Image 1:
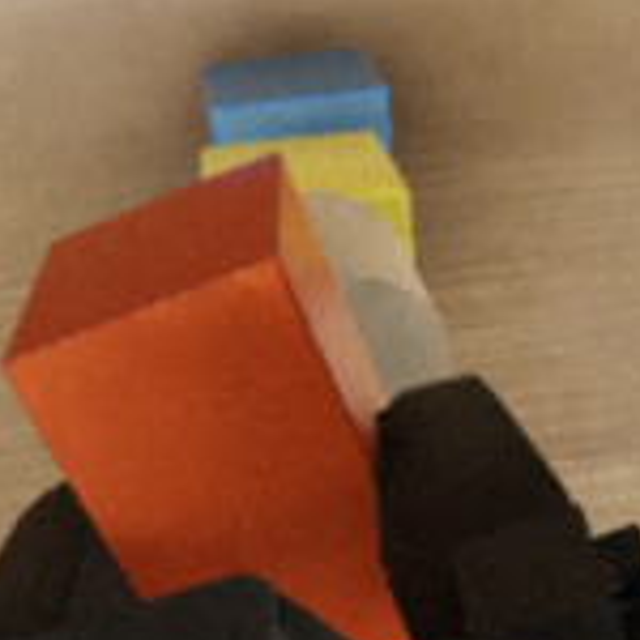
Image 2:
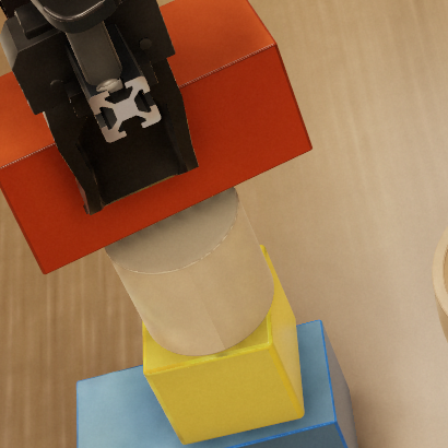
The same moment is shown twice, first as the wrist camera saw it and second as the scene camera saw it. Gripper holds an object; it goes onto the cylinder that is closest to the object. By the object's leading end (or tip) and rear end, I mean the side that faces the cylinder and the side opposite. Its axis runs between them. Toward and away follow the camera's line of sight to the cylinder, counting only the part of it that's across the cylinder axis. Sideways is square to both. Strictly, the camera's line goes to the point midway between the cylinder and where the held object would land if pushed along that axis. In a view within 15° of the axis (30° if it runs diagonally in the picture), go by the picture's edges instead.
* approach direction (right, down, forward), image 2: [0.20, 0.70, 0.69]
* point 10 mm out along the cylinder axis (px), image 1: (350, 422)
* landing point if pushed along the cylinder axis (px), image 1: (262, 394)
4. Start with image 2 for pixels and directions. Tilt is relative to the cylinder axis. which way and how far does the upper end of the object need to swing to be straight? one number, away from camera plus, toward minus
-5.3°
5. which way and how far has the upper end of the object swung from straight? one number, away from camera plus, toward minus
+5.3°
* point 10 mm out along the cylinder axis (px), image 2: (154, 185)
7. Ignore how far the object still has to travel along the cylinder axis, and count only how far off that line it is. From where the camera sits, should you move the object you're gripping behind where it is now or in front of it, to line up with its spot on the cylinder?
In front
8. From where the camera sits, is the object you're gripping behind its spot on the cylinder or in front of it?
Behind
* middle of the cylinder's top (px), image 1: (338, 381)
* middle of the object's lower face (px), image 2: (160, 172)
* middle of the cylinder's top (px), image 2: (169, 216)
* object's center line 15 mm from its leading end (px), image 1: (263, 476)
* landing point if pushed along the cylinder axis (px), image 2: (165, 182)
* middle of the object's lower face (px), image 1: (264, 408)
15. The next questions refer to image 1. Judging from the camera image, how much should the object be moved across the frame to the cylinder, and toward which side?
10 mm toward the right
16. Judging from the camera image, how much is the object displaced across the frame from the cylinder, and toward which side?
10 mm toward the left
